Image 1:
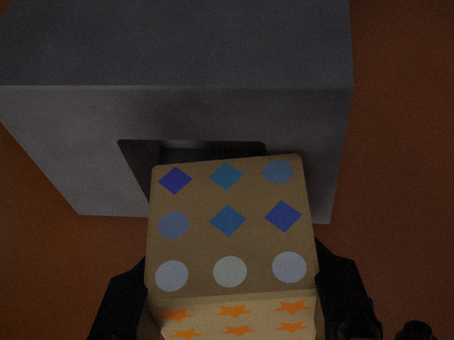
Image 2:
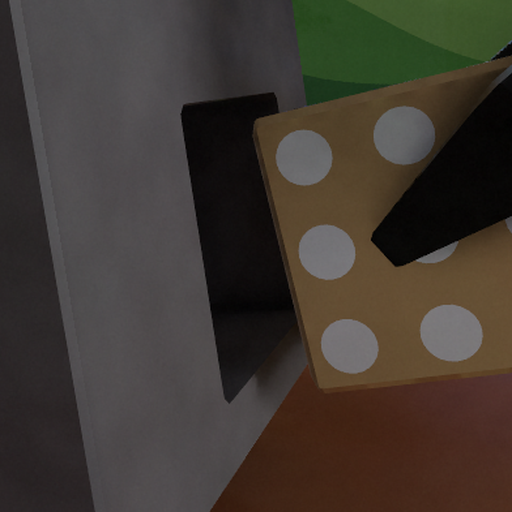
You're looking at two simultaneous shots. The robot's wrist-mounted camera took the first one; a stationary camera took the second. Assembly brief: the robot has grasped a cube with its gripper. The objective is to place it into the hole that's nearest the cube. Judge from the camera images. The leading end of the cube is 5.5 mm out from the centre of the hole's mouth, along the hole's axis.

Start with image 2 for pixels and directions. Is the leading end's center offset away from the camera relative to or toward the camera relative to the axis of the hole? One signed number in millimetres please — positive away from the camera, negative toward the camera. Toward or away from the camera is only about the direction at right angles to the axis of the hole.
13.4

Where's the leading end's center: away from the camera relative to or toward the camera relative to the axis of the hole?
away

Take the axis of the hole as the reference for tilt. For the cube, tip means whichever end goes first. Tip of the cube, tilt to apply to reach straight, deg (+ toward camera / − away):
-7°

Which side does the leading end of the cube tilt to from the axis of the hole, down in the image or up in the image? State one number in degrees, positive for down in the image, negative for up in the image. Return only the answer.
7

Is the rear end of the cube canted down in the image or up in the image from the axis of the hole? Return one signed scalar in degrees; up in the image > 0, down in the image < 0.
7

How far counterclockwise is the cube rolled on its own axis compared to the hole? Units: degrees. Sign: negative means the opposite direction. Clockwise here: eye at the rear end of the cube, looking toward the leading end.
0

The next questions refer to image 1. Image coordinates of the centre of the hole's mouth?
[200, 178]

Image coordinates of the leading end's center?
[231, 197]

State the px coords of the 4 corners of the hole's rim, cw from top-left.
[114, 139], [265, 141], [270, 210], [150, 206]

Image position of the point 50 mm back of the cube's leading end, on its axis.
[237, 321]

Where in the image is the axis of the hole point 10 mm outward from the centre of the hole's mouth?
[197, 200]

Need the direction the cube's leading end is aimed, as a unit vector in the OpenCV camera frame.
[-0.03, -0.80, 0.60]

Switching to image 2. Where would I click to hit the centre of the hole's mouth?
[254, 225]

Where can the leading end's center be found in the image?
[300, 231]

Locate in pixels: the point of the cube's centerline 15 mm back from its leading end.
[368, 218]

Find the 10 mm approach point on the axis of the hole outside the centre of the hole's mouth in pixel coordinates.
[301, 221]

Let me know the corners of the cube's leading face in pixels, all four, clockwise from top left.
[245, 122], [291, 111], [338, 309], [312, 397]

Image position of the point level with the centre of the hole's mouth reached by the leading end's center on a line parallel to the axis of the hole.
[276, 232]

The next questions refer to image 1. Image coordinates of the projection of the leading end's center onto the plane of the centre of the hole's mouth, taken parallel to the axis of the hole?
[233, 185]
